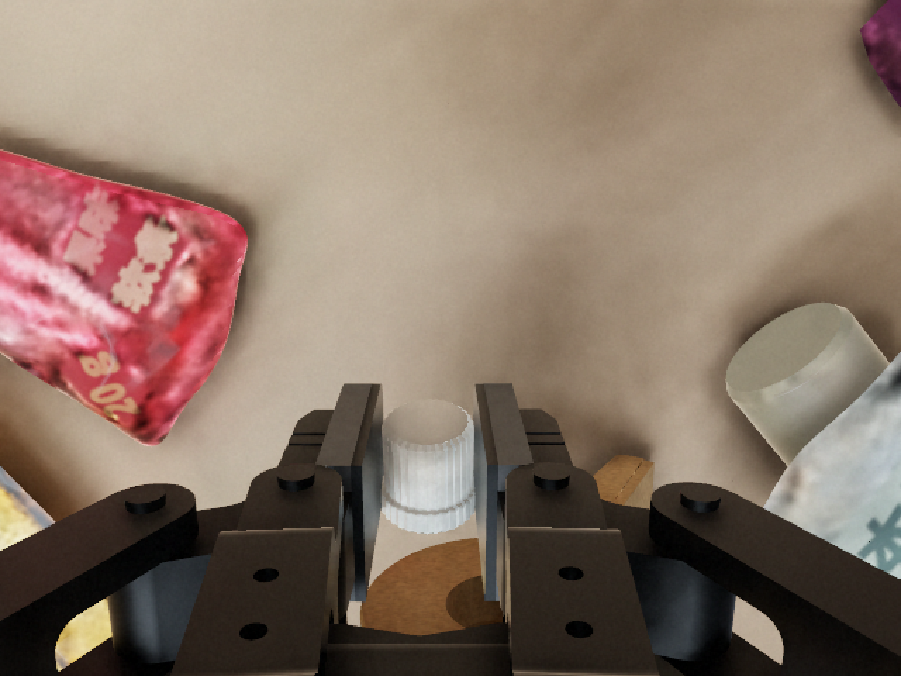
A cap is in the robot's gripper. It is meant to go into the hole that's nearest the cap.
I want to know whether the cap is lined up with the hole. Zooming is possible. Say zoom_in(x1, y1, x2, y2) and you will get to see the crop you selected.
zoom_in(300, 226, 750, 676)
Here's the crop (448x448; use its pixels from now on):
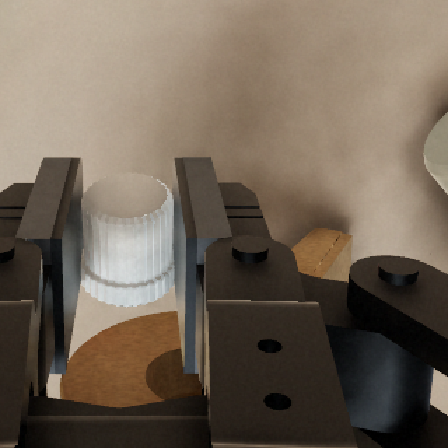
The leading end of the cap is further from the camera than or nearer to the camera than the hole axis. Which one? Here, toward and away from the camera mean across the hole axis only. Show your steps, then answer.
Leading end at (128, 276), hole at (201, 375)
Gap along the axis ≈ 22.6 mm
Pushed straight in, it lands at (130, 385)
Its miss has a component of 9.9 px nearer to the camera
Scale that way ≈ 2.87 px/mm
Offset = 9.9 / 2.87 = 3.4 mm
Answer: nearer
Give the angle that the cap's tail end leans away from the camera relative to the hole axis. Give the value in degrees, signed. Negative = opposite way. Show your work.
Leading end at (128, 276)
10 mm back along its center line: (128, 231)
If it were straight, that would be at (127, 225)
The difference has a component of 5.1 px nearer to the camera
At about 2.16 px/mm, that's 5.1 / 2.16 = 2.4 mm
Its tail end leans asin(2.4 / 10) = 14° that way, so its leading end points further from the camera
Answer: -14
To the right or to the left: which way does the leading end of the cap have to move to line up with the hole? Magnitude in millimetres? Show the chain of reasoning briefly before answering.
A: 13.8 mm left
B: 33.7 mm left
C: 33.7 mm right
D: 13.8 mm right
Leading end at (128, 276), hole at (201, 375)
Gap along the axis ≈ 22.6 mm
Pushed straight in, it lands at (130, 385)
Its miss has a component of 71.5 px to the left
Scale that way ≈ 5.2 px/mm
Offset = 71.5 / 5.2 = 13.8 mm
Answer: D
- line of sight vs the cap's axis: 51°
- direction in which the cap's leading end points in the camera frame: [-0.01, 0.88, 0.48]
